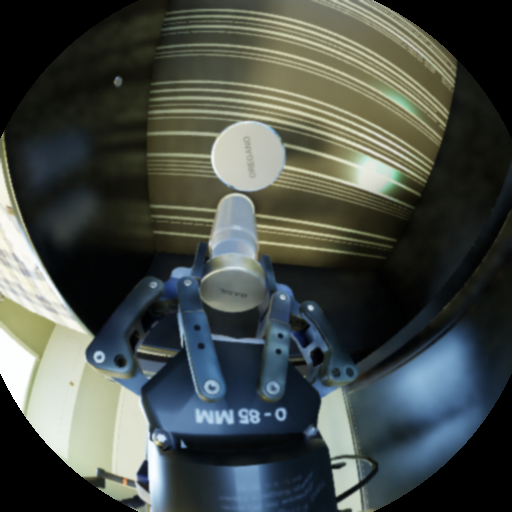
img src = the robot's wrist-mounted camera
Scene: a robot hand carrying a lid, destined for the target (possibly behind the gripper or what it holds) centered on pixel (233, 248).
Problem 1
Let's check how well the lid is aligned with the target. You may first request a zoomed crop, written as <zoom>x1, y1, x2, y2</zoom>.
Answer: <zoom>180, 210, 310, 340</zoom>
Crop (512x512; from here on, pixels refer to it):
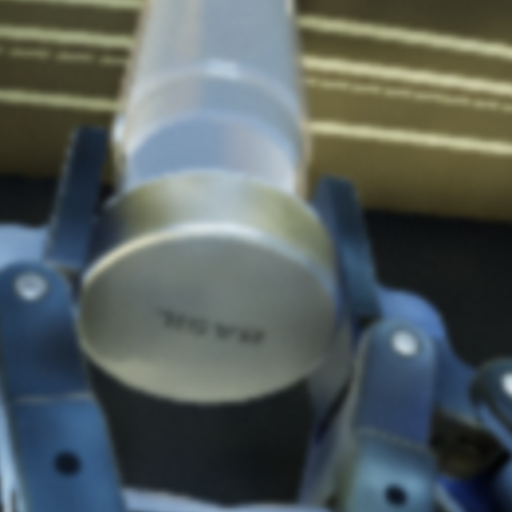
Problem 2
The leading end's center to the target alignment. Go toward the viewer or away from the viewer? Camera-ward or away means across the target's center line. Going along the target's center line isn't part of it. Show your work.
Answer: Leading end at [207, 268], target at [211, 152]
Gap along the axis ≈ 37.1 mm
Pushed straight on, it lands at [213, 140]
Its miss has a component of 11.7 px toward the viewer
Scale that way ≈ 3.75 px/mm
Offset = 11.7 / 3.75 = 3.1 mm
So: Away
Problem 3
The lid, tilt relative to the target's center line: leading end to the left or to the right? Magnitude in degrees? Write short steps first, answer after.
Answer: Leading end at [207, 268]
10 mm back along its center line: [207, 312]
If it were straight, that would be at [206, 312]
The difference has a component of 0.9 px to the right
At about 6.05 px/mm, that's 0.9 / 6.05 = 0.1 mm
Its back end leans asin(0.1 / 10) = 1° that way, so its leading end points to the left
So: Left, 1 deg
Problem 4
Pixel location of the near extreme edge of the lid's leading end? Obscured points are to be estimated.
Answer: [212, 168]
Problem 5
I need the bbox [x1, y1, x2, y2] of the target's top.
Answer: [113, 68, 309, 224]
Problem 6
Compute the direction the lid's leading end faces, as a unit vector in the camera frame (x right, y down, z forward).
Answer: [-0.07, -0.63, 0.77]
